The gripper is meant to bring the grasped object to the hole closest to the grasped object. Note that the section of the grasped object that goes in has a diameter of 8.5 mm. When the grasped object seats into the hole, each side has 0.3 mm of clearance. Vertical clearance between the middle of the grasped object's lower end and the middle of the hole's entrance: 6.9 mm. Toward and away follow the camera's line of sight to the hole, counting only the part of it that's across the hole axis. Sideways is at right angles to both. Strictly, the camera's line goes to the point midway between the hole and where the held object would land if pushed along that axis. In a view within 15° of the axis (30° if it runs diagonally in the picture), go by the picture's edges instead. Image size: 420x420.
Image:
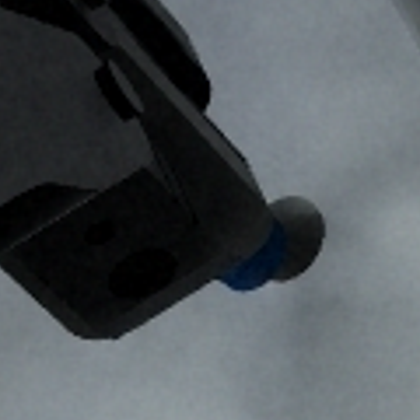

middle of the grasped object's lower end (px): (253, 253)
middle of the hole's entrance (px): (285, 238)
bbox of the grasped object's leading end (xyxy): [218, 215, 288, 292]
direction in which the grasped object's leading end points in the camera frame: [0.46, 0.38, 0.80]
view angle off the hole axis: 38°
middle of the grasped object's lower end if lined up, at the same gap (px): (248, 216)
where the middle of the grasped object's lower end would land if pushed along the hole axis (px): (290, 275)
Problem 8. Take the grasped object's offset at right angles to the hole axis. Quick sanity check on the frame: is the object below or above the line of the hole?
Below
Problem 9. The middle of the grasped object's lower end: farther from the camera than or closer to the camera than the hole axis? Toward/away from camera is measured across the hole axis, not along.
closer
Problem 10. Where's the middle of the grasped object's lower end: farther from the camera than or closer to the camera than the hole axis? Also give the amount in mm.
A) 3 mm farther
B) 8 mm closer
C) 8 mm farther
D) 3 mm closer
D
